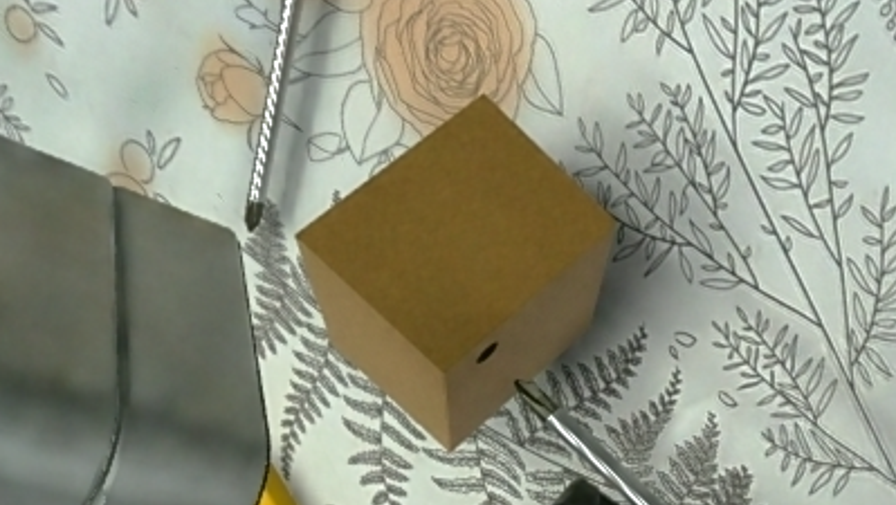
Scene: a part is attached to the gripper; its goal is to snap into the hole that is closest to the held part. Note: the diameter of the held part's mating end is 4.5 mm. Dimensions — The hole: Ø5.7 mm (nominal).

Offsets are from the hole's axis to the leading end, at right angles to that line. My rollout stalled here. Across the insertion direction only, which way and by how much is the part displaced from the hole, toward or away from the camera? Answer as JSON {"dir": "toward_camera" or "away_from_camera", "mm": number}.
{"dir": "away_from_camera", "mm": 2}
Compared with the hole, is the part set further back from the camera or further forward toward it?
Further back
